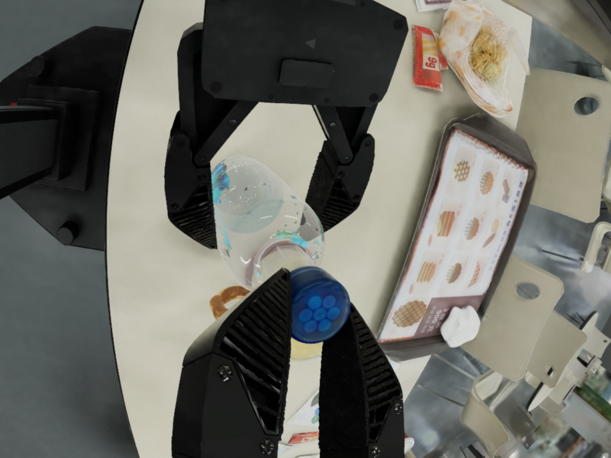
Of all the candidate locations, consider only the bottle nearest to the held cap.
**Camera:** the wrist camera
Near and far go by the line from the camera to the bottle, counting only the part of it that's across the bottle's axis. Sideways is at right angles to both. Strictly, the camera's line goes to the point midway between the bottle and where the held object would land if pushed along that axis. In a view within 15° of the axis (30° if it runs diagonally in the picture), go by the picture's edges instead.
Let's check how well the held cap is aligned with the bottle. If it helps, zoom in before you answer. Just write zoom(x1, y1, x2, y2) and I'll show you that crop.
zoom(220, 220, 330, 330)
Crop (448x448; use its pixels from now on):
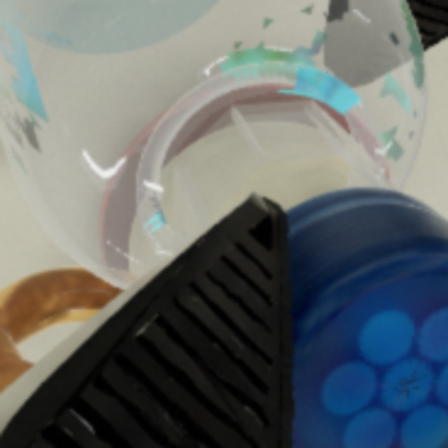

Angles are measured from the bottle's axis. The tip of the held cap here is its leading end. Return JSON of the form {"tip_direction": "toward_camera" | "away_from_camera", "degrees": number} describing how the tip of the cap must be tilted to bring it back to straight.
{"tip_direction": "toward_camera", "degrees": 5.0}

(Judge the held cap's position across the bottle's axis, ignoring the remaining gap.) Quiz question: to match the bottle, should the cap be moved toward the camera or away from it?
Toward it

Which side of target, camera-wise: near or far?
Far.

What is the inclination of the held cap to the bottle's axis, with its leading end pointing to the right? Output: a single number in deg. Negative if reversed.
-6.4

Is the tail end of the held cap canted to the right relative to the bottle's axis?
Yes

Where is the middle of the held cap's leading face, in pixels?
(344, 317)

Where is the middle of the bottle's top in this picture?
(298, 241)

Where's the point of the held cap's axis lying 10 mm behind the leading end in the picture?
(380, 356)

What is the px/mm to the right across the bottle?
8.7

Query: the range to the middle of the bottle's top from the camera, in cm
14.4 cm

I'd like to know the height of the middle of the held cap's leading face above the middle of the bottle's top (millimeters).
9.5

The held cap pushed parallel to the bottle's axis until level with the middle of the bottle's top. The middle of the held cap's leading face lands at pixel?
(317, 274)

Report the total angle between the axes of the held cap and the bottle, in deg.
8.1
